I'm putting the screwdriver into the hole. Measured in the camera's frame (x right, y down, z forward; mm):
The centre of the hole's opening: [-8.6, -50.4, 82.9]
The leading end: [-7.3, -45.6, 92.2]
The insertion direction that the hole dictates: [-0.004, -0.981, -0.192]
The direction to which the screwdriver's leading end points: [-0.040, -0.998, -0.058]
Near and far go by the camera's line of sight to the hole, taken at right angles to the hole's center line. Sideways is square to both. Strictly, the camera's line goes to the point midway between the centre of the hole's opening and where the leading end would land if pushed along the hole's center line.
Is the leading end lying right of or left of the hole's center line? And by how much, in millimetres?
2 mm right

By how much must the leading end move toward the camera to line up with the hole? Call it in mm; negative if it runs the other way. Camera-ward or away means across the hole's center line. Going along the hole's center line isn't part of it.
8

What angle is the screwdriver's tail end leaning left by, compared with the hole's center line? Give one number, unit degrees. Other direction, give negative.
-1

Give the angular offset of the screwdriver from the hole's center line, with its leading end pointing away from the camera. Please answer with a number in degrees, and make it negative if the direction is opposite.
8
